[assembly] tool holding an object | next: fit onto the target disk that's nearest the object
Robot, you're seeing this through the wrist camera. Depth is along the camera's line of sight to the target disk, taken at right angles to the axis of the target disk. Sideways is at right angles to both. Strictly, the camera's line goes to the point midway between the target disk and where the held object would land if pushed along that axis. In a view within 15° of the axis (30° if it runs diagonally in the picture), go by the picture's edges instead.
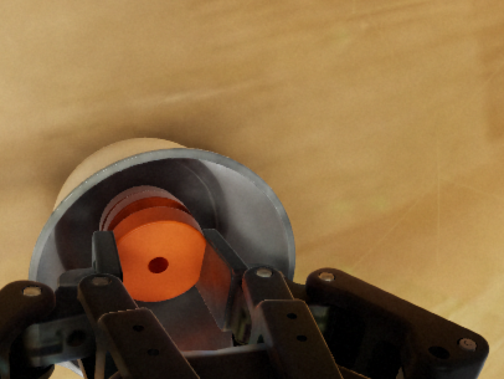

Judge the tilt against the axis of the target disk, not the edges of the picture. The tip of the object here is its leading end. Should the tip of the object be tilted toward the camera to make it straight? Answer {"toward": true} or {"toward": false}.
{"toward": false}
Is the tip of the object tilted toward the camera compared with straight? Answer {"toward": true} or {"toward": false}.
{"toward": true}
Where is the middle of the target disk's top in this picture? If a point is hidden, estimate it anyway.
(152, 243)
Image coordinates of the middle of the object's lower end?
(154, 248)
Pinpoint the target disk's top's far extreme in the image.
(170, 281)
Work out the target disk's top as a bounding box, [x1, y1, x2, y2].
[105, 197, 199, 286]
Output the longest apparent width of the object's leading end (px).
99
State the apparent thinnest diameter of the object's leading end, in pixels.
78
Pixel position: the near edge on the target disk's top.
(133, 202)
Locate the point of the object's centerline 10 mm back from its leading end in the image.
(159, 264)
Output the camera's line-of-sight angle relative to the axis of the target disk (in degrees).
24
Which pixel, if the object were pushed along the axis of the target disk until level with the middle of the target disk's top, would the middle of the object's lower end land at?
(152, 243)
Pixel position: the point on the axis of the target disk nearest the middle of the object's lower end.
(154, 248)
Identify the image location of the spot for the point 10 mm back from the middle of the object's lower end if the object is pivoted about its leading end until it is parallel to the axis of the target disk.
(159, 258)
